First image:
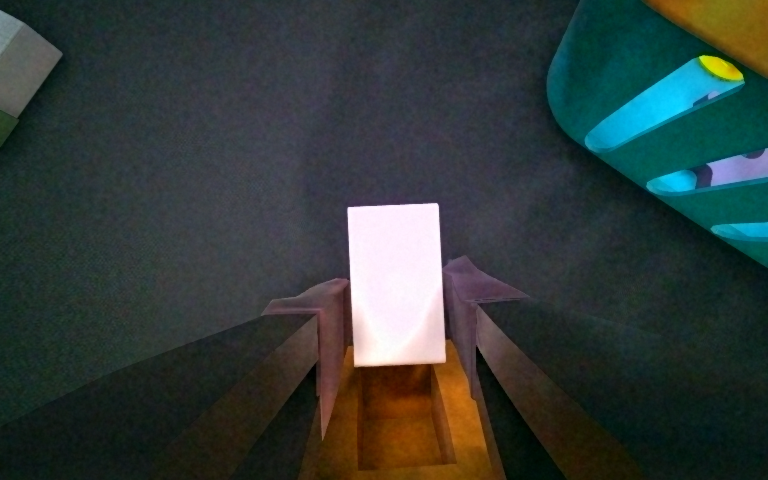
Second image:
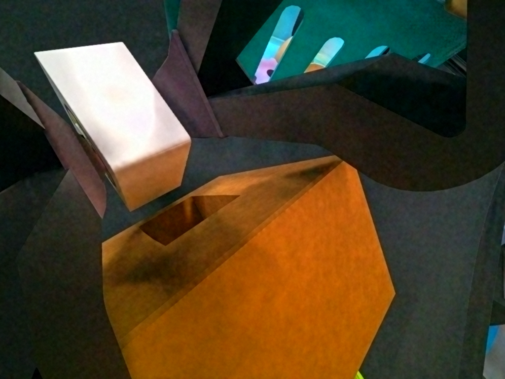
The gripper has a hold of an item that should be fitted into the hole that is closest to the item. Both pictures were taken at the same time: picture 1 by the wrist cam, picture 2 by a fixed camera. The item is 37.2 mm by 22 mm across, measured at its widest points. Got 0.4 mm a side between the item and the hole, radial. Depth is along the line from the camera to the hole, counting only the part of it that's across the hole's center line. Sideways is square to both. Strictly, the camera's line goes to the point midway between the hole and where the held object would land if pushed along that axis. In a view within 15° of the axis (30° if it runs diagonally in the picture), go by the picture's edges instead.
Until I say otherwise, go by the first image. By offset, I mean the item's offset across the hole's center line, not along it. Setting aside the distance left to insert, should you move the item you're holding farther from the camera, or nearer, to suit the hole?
Nearer
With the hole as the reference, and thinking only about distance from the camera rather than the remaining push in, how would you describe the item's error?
Further from the camera than the target
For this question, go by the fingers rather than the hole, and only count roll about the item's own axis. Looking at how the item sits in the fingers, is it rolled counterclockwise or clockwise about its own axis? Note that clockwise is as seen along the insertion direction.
Counterclockwise
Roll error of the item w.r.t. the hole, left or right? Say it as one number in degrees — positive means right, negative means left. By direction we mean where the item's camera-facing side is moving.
-1
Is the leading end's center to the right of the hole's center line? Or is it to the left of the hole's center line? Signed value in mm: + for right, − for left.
-0.3
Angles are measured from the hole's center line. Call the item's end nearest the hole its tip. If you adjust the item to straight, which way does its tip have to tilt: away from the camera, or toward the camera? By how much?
Away from the camera, 22 degrees
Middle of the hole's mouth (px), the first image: (400, 405)
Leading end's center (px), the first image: (397, 348)
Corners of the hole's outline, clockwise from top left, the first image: (358, 363), (432, 358), (458, 463), (356, 471)
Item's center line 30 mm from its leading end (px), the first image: (392, 239)
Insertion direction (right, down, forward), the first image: [0.05, 0.94, 0.34]
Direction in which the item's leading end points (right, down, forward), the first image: [0.04, 1.00, -0.03]
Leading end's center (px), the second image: (157, 181)
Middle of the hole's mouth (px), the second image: (182, 213)
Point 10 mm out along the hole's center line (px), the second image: (166, 184)
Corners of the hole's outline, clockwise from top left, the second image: (137, 227), (191, 195), (241, 194), (163, 247)
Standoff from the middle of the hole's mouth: 11.7 mm
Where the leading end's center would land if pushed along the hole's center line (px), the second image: (174, 211)
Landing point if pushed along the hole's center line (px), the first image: (398, 383)
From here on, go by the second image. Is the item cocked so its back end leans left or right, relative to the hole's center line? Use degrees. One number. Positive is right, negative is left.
-4
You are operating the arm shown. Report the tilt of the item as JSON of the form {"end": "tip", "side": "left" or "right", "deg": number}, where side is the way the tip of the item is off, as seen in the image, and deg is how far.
{"end": "tip", "side": "right", "deg": 4}
